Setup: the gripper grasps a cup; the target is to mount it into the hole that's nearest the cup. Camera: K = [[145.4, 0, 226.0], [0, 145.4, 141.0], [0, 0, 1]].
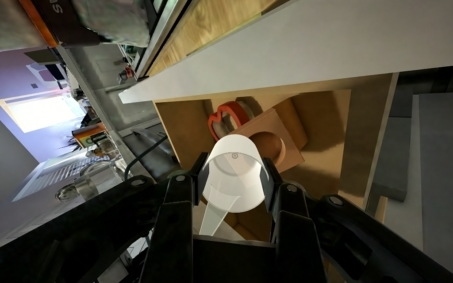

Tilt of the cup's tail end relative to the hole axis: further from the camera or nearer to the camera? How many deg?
further, 1°
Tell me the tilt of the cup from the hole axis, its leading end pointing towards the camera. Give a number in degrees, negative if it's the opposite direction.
1
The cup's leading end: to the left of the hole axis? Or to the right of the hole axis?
left
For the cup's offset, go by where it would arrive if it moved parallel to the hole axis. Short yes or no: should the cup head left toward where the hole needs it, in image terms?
No
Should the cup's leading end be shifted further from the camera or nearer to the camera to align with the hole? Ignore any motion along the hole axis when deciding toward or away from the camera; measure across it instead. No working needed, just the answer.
further
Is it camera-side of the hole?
Yes.
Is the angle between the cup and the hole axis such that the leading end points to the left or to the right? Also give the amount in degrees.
left, 3°
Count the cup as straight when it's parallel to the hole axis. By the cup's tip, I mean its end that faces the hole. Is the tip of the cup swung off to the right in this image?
No.
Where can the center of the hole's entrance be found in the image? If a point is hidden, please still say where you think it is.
(263, 151)
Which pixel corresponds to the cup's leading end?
(234, 155)
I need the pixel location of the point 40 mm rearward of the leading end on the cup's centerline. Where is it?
(234, 177)
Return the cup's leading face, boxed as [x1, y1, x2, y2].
[213, 134, 257, 174]
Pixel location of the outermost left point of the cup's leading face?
(213, 157)
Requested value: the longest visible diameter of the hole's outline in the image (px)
43 px
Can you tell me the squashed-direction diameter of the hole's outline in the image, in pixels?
39 px
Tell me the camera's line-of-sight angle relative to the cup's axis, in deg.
24°
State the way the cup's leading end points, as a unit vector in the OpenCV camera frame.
[0.07, -0.31, 0.95]
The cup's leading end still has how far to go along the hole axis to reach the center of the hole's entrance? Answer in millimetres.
Hard to tell at this size: probably 14 to 32 mm. A closer look would settle it.
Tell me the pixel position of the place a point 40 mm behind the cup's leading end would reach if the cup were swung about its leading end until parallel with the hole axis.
(230, 177)
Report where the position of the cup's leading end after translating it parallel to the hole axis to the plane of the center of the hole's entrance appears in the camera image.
(236, 147)
